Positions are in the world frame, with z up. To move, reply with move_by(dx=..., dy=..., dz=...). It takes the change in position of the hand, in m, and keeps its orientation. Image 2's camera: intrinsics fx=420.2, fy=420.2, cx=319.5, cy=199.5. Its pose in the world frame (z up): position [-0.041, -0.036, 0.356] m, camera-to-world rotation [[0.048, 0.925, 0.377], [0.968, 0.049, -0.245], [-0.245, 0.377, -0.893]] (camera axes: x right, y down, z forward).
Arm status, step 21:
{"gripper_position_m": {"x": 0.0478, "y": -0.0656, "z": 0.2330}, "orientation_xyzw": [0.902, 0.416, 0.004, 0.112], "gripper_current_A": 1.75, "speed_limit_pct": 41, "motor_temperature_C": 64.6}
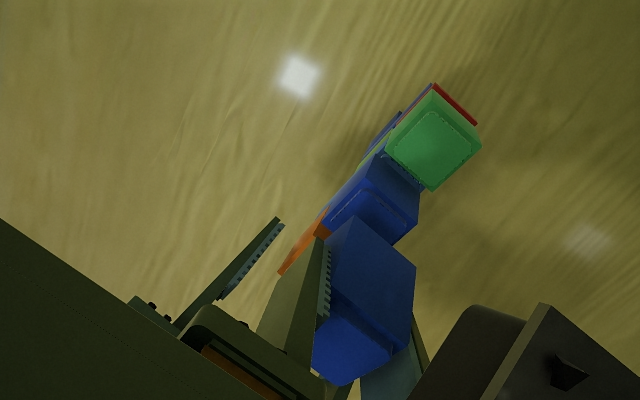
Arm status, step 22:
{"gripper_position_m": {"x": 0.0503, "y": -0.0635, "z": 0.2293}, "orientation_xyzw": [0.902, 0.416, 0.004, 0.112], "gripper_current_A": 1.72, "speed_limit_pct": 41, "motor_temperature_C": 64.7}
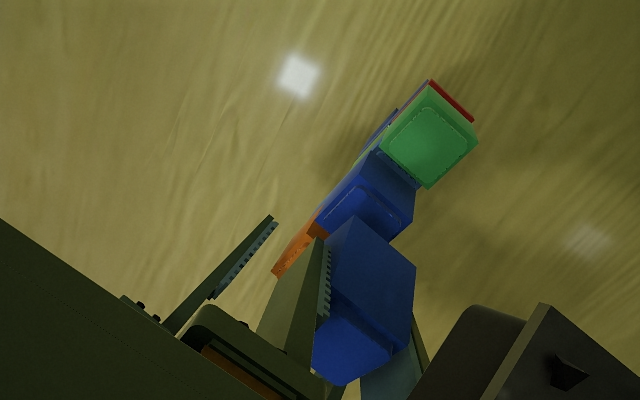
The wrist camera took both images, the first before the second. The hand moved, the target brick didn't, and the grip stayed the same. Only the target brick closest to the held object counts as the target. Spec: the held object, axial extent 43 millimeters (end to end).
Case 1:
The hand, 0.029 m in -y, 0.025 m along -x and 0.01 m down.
move_by(dx=-0.0250, dy=-0.0290, dz=-0.0100)
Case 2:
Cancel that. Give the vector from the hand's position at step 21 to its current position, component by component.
{"x": 0.0025, "y": 0.0021, "z": -0.0037}
